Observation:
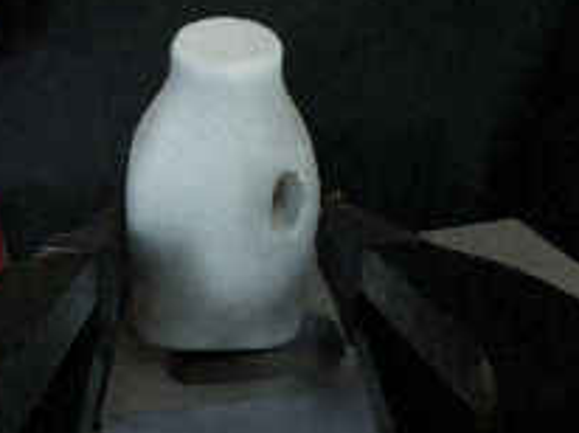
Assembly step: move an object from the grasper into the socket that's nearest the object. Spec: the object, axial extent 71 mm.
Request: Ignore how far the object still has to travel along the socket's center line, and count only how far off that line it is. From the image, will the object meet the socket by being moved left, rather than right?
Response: No
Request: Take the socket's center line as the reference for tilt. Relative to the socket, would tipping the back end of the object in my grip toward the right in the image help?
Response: No
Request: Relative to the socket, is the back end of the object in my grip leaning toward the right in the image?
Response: Yes
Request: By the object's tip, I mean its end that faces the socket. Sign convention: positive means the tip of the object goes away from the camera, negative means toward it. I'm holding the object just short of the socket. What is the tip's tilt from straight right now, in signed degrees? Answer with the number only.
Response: 26
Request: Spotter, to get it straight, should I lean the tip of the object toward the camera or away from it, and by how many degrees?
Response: Toward the camera, 26°
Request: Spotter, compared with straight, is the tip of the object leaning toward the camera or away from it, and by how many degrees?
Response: Away from the camera, 26°
